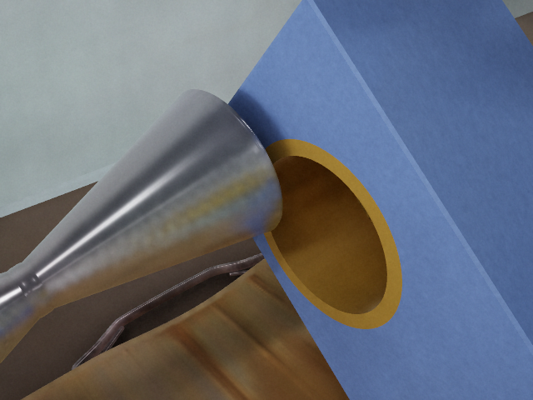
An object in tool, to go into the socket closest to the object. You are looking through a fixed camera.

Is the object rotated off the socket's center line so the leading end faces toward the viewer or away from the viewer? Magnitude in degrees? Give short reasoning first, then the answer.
If it were straight, the object would be seen about 62° from end-on
It's seen about 64° from end-on
Its back end leans 64 - 62 = 2° away from the viewer, so its leading end points toward the viewer
Final answer: toward, 2°

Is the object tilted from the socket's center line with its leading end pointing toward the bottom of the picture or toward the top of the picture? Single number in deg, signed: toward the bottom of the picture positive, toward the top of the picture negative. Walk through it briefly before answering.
Leading end at [226, 163]
50 mm back along its center line: [78, 258]
If it were straight, that would be at [68, 239]
The difference has a component of 22.1 px toward the bottom of the picture
At about 3.94 px/mm, that's 22.1 / 3.94 = 5.6 mm
Its back end leans asin(5.6 / 50) = 6° that way, so its leading end points toward the top of the picture
Final answer: -6

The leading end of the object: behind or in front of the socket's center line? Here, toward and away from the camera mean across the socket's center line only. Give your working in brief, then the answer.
Leading end at [226, 163], socket at [319, 237]
Gap along the axis ≈ 7.5 mm
Pushed straight in, it lands at [246, 153]
Its miss has a component of 24.7 px away from the viewer
Scale that way ≈ 1.78 px/mm
Offset = 24.7 / 1.78 = 13.9 mm
Final answer: behind
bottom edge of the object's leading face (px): [271, 230]
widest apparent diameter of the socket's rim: 177 px
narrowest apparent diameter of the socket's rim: 95 px
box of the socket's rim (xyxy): [263, 156, 387, 313]
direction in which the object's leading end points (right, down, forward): [0.72, -0.52, 0.46]
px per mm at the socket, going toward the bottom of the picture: 3.6
